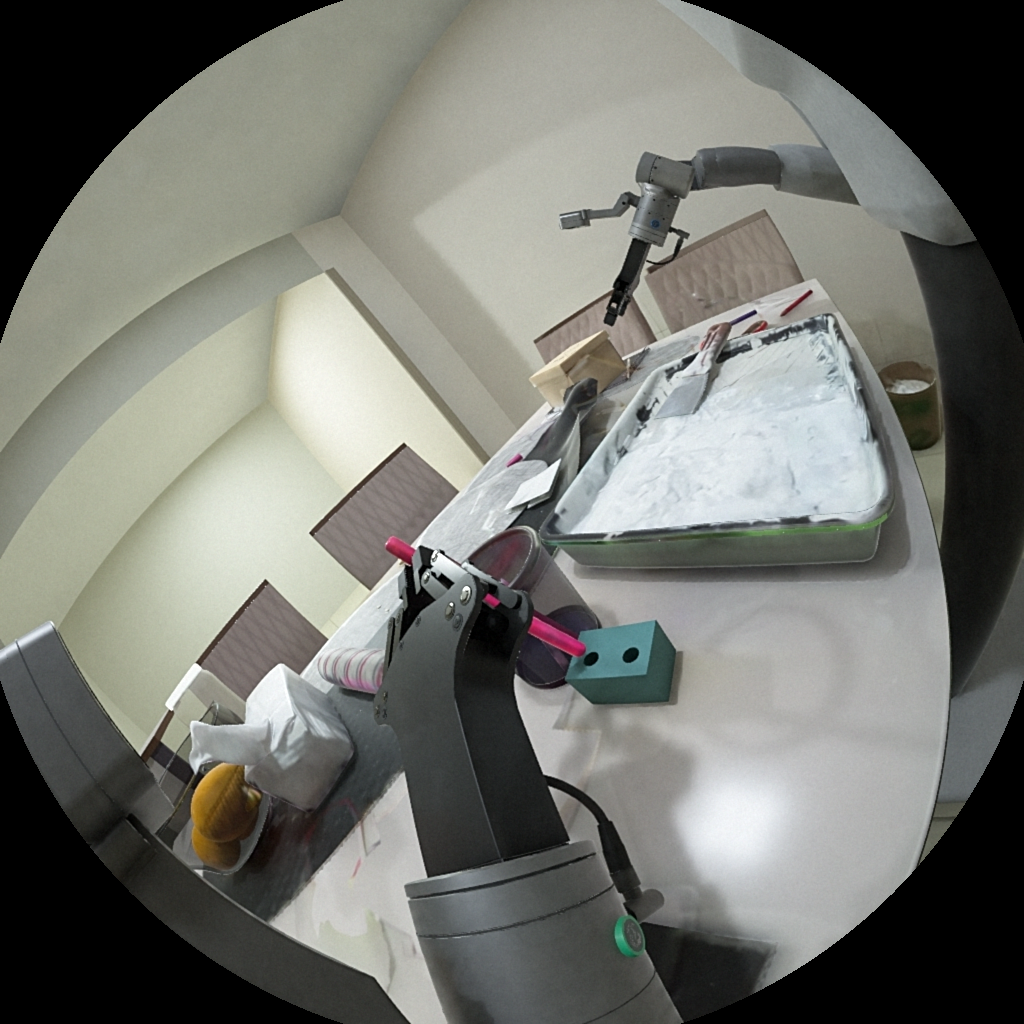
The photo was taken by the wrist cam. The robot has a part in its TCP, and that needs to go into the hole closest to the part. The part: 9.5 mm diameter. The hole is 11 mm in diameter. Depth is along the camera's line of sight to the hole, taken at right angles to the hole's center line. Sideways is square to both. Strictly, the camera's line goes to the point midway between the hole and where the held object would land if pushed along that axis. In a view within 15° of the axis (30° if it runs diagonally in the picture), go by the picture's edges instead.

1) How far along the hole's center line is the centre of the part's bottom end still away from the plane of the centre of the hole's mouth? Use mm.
7 mm

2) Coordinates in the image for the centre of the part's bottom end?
(582, 651)

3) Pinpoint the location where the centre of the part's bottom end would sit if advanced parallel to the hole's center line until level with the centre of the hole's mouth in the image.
(588, 657)

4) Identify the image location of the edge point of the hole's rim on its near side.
(595, 663)

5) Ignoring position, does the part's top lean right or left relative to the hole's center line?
Left

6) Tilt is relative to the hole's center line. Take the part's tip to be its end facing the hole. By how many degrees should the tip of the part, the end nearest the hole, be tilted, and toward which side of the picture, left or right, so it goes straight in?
16° to the left

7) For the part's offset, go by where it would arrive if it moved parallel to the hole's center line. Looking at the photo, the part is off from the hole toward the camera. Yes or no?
No

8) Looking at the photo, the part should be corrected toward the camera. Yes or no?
Yes

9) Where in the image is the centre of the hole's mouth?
(591, 659)

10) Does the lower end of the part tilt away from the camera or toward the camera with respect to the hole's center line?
Toward

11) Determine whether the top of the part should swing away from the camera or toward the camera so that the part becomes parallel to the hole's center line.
Toward

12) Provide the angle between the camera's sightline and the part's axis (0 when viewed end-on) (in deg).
57°

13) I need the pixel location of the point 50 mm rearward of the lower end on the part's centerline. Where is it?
(516, 616)
